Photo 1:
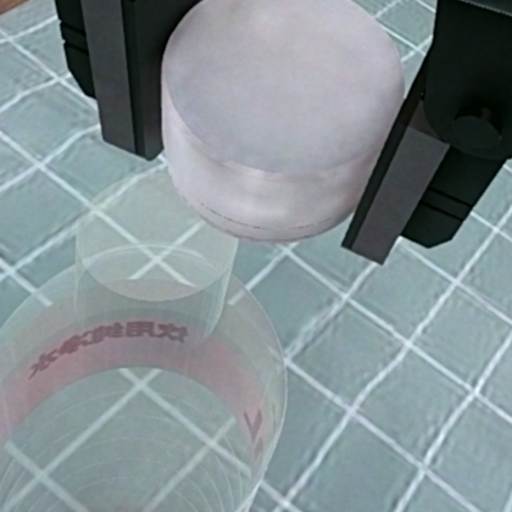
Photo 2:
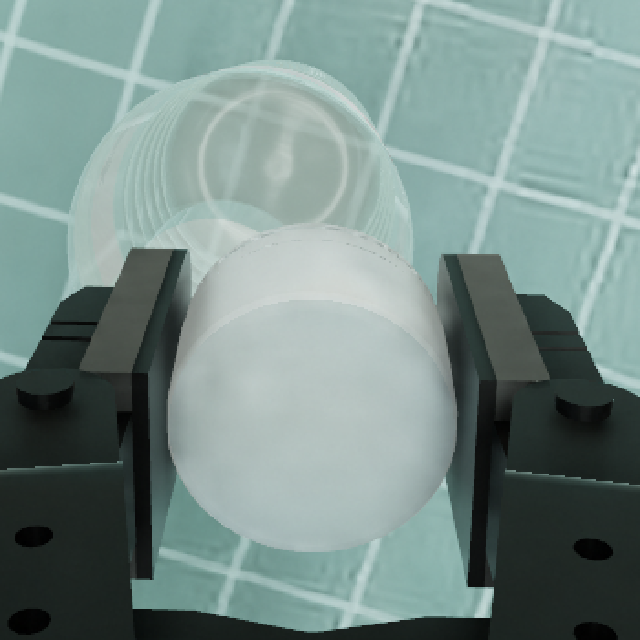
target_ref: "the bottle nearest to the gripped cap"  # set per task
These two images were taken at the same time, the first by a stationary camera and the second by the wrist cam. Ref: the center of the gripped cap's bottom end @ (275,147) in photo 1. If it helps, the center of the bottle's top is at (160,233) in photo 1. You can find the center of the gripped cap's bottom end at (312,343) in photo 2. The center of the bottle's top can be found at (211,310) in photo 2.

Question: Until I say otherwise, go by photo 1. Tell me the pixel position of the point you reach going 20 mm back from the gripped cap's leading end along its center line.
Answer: (288,72)
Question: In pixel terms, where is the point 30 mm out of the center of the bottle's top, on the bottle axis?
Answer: (176,113)
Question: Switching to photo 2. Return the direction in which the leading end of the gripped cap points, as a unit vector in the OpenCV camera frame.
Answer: [0.03, -0.32, 0.95]
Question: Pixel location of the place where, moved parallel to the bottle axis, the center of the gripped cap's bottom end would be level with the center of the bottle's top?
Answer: (315,296)
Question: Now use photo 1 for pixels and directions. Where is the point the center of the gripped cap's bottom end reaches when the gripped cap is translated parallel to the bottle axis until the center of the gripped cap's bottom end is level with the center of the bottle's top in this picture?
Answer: (245,257)
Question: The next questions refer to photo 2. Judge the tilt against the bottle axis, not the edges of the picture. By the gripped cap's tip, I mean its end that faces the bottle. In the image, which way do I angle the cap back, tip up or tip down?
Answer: Tip down
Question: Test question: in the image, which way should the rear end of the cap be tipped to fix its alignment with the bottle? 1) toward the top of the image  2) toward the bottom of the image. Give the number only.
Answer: 1
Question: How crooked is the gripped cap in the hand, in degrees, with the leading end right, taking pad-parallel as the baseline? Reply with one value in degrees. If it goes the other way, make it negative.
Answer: 0
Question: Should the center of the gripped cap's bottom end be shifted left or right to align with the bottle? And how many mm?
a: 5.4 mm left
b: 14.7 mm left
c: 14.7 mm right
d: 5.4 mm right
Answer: b
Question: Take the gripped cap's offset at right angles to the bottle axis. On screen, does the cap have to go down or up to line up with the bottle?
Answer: Down
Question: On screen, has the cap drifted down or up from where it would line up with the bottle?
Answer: Up
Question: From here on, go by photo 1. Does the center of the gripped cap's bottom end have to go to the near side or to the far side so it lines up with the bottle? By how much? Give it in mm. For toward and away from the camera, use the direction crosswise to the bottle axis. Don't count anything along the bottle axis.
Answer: far side, 2.4 mm
